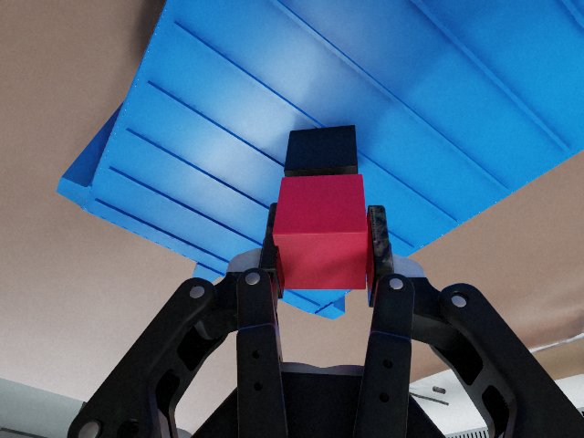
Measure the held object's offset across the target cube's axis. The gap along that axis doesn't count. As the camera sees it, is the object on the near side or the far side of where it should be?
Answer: the near side
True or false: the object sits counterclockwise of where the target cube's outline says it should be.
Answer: False.
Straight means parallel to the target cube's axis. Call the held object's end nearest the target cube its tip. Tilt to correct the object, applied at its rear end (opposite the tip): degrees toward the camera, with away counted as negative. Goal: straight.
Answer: -2°
